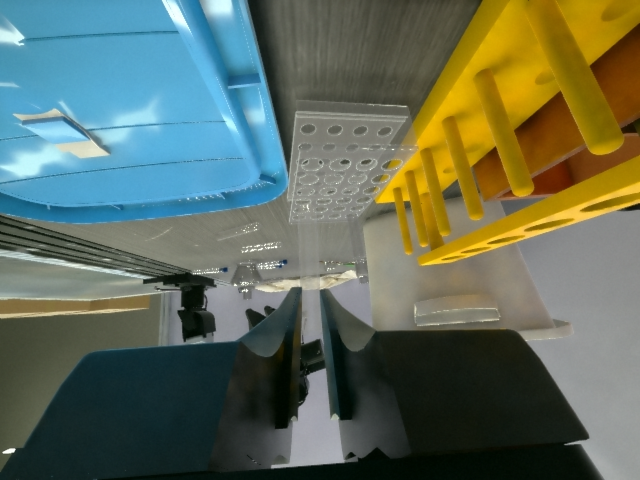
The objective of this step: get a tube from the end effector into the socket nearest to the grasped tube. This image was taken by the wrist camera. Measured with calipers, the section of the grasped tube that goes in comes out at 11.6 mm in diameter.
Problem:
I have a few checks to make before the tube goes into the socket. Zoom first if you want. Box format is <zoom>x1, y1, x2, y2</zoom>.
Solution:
<zoom>210, 120, 380, 290</zoom>
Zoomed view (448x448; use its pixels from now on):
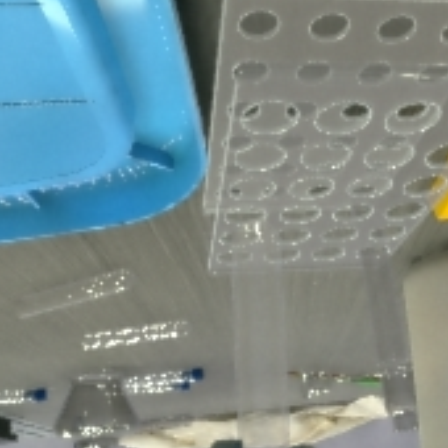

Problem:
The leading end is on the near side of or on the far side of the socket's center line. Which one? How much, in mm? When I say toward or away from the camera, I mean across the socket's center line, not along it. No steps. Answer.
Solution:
0.2 mm to the far side

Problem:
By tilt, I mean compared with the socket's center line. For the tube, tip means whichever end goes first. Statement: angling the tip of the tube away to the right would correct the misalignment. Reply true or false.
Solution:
false

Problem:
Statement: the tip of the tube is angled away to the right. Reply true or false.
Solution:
true

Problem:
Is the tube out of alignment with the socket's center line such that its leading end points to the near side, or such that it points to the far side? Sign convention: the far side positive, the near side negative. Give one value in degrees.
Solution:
-10

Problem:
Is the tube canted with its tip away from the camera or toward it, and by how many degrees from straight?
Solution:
Tip toward the camera, 10°

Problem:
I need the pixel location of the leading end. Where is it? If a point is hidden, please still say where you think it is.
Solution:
[255, 219]

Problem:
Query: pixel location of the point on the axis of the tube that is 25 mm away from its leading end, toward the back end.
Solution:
[259, 325]

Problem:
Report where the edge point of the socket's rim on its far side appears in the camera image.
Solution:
[271, 134]

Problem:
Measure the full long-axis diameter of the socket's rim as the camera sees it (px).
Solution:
56

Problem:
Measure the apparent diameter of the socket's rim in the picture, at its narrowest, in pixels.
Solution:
31

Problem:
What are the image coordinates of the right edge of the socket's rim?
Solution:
[298, 116]

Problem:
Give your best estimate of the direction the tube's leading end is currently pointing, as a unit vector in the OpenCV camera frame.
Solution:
[-0.04, -0.99, 0.09]

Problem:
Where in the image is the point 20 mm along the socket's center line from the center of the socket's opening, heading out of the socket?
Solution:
[278, 193]

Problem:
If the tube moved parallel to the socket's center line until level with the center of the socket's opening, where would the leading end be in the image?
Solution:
[245, 122]
